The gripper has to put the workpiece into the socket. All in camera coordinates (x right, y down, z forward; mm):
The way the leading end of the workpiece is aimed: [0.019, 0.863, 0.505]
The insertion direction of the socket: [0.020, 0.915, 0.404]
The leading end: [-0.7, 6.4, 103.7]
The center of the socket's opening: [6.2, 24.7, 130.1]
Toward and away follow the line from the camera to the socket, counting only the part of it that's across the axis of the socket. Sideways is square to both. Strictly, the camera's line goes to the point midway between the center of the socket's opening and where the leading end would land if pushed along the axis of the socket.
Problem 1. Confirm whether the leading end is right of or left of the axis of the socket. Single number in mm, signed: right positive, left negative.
-6.1

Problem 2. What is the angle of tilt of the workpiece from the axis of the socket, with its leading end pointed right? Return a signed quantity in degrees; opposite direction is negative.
0

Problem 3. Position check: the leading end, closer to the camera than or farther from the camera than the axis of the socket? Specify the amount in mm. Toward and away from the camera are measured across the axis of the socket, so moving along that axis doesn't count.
16.9 mm closer

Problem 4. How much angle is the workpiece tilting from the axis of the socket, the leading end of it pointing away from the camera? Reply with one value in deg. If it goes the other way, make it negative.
+6
